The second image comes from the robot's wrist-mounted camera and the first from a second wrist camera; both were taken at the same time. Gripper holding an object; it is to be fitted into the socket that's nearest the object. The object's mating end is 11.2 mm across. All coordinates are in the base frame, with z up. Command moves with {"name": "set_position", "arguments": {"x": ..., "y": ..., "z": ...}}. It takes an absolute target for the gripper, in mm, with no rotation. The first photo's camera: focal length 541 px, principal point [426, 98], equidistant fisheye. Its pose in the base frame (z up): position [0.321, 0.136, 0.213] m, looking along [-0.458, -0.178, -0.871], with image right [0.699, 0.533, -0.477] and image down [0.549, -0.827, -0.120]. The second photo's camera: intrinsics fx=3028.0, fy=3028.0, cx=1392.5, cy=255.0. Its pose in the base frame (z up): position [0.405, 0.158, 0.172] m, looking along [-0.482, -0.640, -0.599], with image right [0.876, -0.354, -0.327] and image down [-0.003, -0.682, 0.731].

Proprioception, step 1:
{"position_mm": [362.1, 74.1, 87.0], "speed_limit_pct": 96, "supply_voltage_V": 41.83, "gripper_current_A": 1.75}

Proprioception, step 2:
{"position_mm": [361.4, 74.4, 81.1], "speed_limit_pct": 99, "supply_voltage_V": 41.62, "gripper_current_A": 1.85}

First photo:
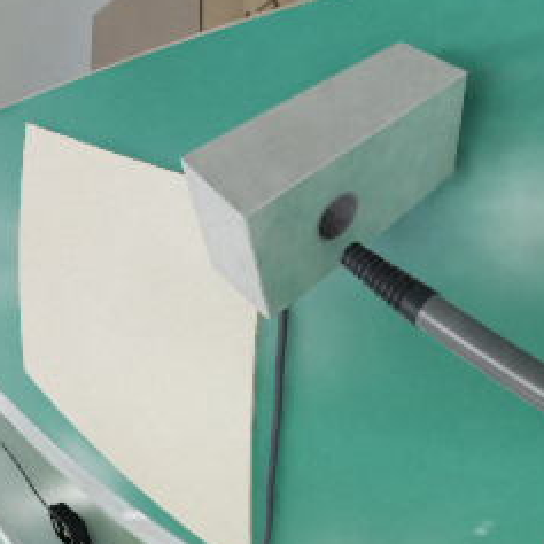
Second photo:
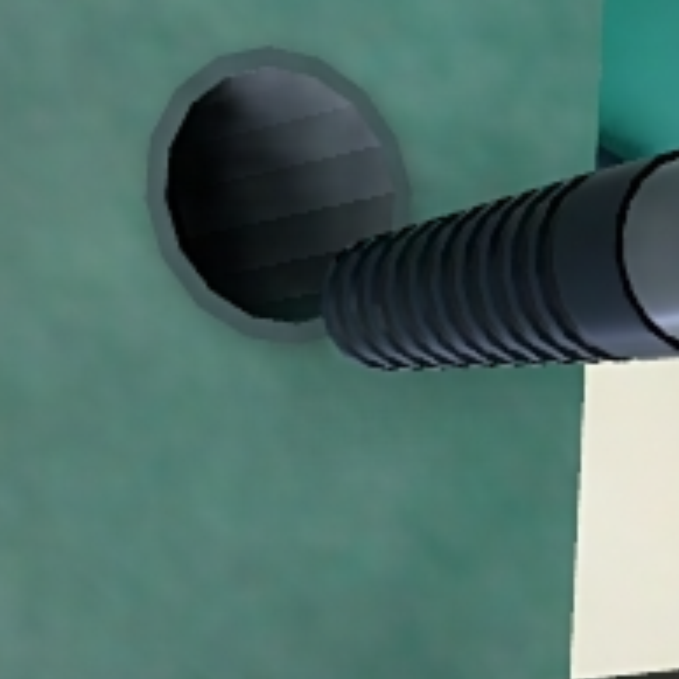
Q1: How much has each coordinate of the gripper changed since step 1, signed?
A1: [-0.7, 0.3, -5.9]
